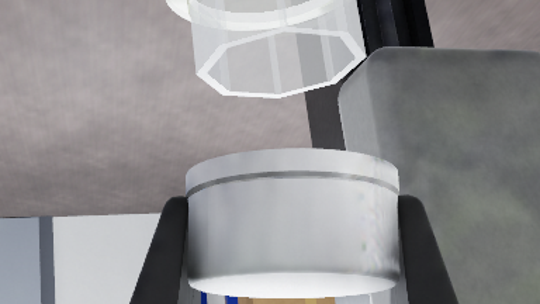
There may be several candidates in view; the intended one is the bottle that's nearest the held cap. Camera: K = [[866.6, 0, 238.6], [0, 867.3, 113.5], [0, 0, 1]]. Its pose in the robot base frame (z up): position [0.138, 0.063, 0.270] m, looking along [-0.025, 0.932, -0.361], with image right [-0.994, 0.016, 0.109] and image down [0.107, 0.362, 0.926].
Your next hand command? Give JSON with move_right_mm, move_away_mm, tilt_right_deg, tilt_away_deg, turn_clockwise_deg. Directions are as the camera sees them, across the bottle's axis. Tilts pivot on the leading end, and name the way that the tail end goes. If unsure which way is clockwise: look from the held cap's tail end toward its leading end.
{"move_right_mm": 0.7, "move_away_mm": -7.5, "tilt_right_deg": 6, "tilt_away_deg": -2, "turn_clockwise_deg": 0}

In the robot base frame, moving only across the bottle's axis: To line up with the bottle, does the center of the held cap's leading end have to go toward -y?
yes

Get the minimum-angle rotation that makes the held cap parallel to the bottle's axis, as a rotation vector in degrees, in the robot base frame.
[3, -6, 0]

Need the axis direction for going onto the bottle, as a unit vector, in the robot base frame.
[0.00, 0.00, -1.00]

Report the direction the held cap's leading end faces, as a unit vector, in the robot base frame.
[-0.11, -0.05, -0.99]

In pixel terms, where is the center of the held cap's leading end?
(291, 177)

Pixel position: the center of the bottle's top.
(280, 65)

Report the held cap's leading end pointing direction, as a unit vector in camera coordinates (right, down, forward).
[0.00, -0.95, 0.31]

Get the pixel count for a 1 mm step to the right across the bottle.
6.9

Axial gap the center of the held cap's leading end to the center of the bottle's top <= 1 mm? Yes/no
no

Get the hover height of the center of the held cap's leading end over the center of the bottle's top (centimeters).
1.47 cm

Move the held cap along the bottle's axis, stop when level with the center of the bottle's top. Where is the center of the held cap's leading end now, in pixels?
(278, 86)

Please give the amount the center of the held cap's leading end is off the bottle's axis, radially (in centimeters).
0.76 cm
